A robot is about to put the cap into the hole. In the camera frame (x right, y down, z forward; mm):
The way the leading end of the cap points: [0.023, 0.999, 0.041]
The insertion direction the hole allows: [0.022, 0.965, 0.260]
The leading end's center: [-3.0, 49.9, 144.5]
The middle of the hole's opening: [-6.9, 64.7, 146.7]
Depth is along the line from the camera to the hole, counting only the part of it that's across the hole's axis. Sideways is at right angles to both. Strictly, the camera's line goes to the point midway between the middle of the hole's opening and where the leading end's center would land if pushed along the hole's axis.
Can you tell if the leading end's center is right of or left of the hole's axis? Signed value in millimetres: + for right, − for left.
4.3
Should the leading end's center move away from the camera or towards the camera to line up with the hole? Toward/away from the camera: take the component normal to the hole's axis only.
towards
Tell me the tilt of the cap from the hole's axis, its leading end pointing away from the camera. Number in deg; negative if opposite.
-13
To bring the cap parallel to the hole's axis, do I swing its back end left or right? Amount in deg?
left, 1°
